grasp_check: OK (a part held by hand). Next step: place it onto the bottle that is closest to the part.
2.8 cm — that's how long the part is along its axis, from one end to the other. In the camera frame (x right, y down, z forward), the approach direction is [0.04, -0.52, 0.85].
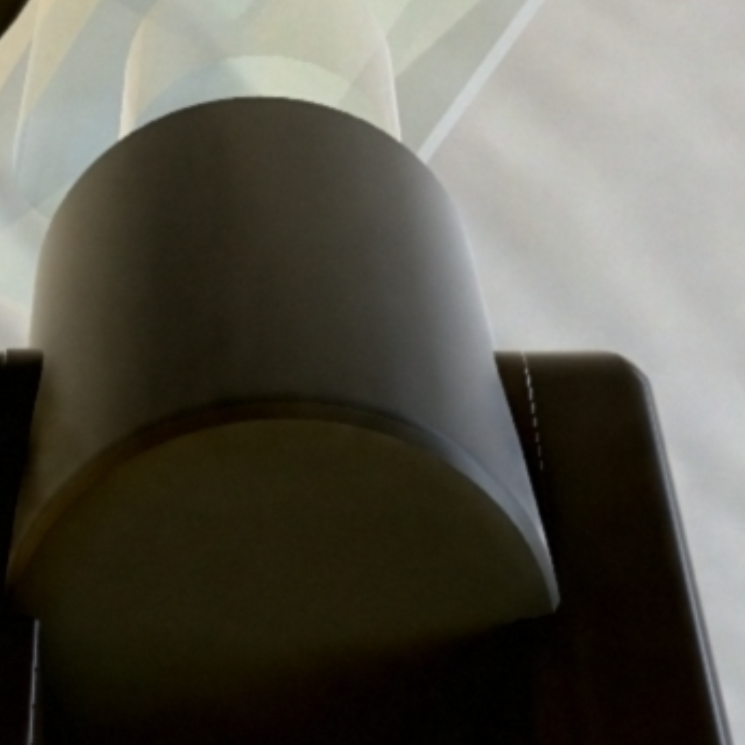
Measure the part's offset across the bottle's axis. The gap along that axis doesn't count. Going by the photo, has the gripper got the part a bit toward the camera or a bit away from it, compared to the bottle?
A bit away from the camera, 4.8 mm.

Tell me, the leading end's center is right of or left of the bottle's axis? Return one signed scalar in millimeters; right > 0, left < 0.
-0.3

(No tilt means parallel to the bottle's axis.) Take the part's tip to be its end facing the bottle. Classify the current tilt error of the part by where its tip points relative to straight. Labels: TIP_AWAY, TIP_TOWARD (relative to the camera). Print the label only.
TIP_AWAY

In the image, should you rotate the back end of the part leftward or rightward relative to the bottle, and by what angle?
Leftward, 2°

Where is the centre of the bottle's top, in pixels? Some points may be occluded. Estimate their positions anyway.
x=259, y=190

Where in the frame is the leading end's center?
x=254, y=303

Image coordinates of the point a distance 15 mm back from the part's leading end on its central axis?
x=267, y=476

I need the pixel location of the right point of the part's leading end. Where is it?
x=476, y=297

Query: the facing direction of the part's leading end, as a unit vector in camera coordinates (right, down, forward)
[0.02, -0.48, 0.88]

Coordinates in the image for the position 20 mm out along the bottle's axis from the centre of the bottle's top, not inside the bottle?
x=263, y=435

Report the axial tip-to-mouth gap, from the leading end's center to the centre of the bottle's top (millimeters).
1.4

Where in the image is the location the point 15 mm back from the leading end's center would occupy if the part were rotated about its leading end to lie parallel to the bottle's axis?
x=256, y=491

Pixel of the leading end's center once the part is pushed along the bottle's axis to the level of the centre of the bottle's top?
x=254, y=288

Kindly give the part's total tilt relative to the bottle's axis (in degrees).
3
